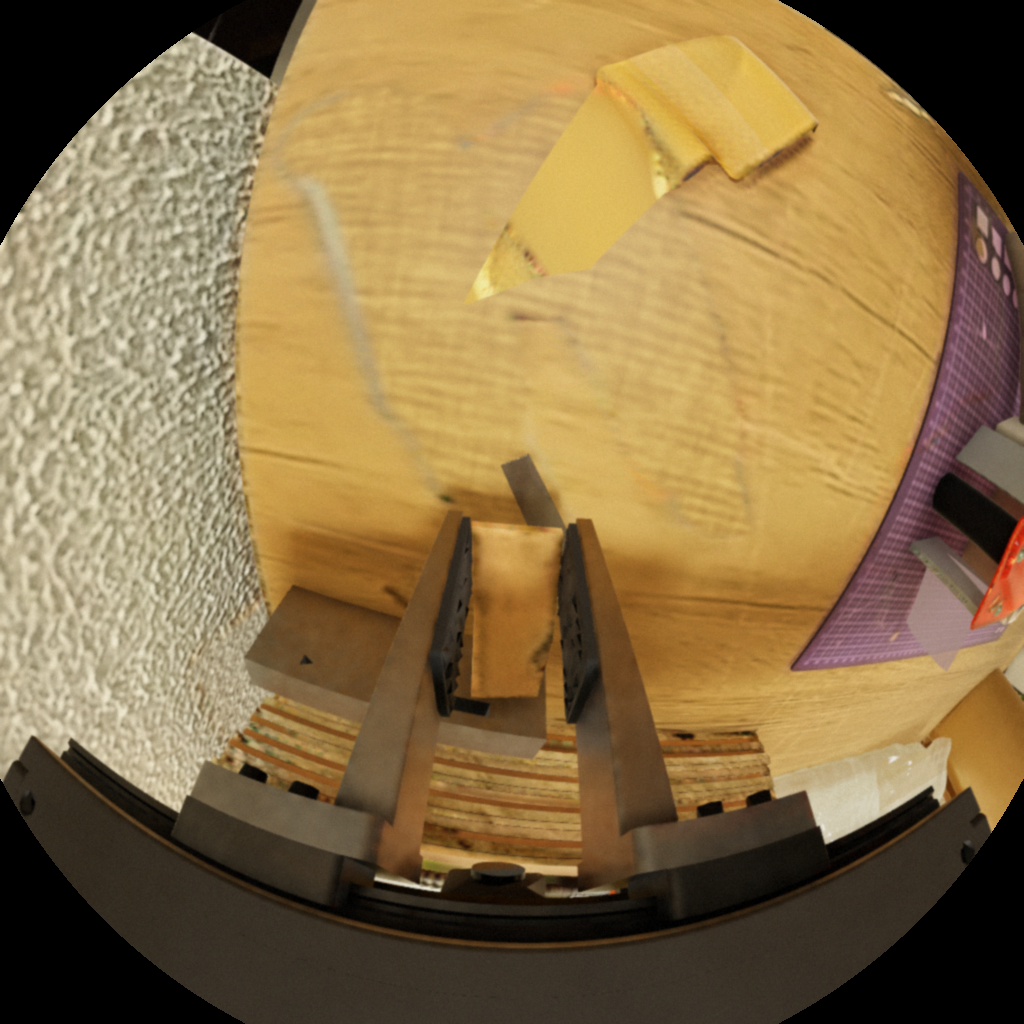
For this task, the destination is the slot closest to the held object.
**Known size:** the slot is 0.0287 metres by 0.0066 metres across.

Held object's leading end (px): (504, 695)
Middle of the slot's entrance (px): (454, 702)
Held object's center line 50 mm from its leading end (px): (514, 599)
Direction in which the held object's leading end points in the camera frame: [-0.07, 0.86, 0.50]
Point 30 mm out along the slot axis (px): (468, 657)
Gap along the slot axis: 12.4 mm
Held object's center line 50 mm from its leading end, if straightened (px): (546, 602)
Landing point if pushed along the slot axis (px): (496, 711)

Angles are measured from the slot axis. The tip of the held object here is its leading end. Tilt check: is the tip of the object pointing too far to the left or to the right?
right

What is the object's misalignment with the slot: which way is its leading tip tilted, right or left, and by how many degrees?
Right, 11 degrees

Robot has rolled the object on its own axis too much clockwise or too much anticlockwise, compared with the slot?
anticlockwise

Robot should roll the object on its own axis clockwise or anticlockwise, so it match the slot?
clockwise

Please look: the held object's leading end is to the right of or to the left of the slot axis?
Right

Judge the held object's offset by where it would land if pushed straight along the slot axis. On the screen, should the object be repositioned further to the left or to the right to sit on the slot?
It should be repositioned further to the left.

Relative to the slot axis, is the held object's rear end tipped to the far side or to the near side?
Near side

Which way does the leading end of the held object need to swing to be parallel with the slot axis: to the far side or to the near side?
Near side

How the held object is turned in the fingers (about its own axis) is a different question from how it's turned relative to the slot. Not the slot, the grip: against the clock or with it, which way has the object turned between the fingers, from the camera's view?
against

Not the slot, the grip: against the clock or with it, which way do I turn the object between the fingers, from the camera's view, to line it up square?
with
